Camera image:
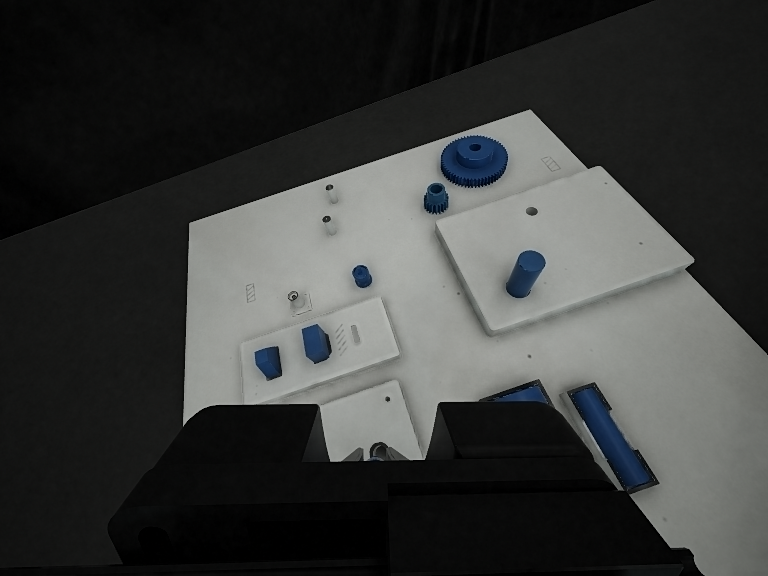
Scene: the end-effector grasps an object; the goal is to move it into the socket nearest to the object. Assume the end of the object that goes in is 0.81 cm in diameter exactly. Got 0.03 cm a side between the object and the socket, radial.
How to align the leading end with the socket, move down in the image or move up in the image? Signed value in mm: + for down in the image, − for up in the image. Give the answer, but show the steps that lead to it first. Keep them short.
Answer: Leading end at x=374, y=464, socket at x=379, y=453
Gap along the axis ≈ 26.2 mm
Pushed straight in, it lands at x=381, y=462
Its miss has a component of 9.3 px down in the image
Scale that way ≈ 1.87 px/mm
Offset = 9.3 / 1.87 = 5.0 mm
Final answer: -5.0
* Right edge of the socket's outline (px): x=386, y=453
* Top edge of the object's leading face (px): x=374, y=455
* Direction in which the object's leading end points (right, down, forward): [-0.03, 0.38, 0.93]
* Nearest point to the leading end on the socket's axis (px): x=372, y=453
